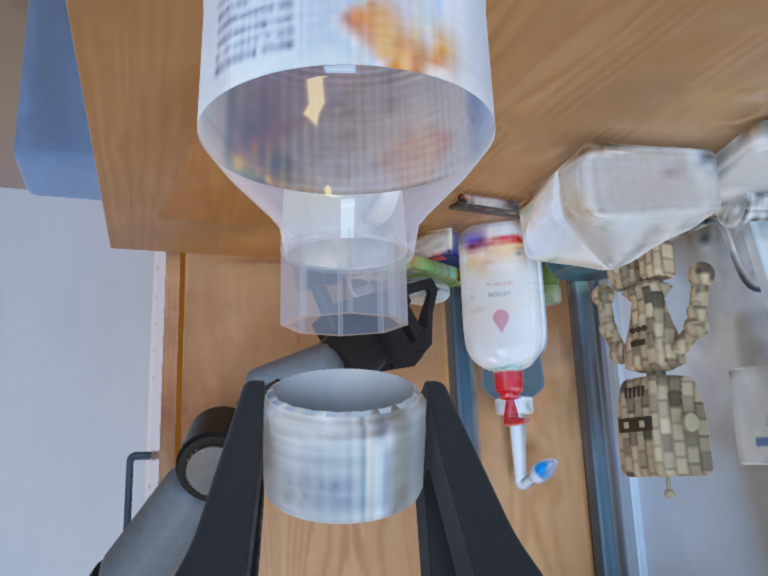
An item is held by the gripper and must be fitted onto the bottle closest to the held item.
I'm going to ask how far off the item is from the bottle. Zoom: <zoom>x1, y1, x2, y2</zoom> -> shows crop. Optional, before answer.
<zoom>100, 226, 450, 576</zoom>
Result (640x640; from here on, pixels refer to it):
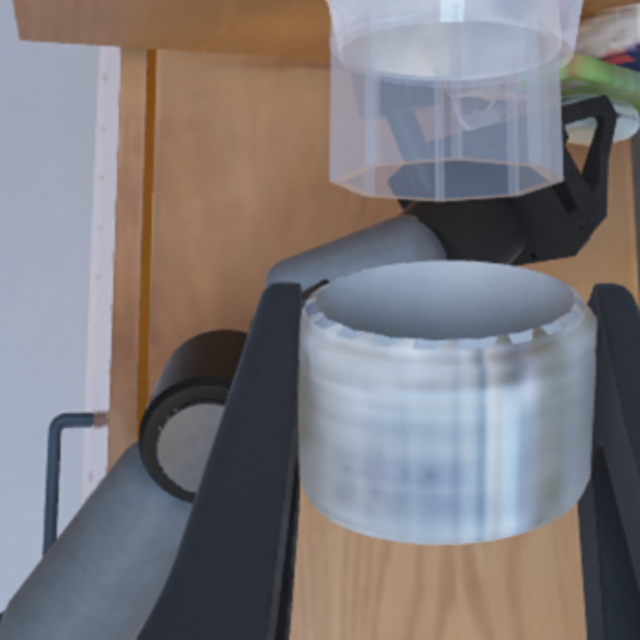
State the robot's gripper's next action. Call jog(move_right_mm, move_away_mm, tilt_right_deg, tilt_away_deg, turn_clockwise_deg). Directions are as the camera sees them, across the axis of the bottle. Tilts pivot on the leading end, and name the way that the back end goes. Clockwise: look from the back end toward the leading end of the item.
jog(0.3, 6.0, 1, -24, 0)
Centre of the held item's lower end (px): (446, 296)
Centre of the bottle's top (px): (447, 181)
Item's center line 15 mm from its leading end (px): (446, 442)
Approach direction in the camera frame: [-0.03, -0.97, 0.24]
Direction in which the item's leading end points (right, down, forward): [0.01, -0.99, -0.17]
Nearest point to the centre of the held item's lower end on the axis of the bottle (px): (449, 302)
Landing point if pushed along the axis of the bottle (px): (444, 169)
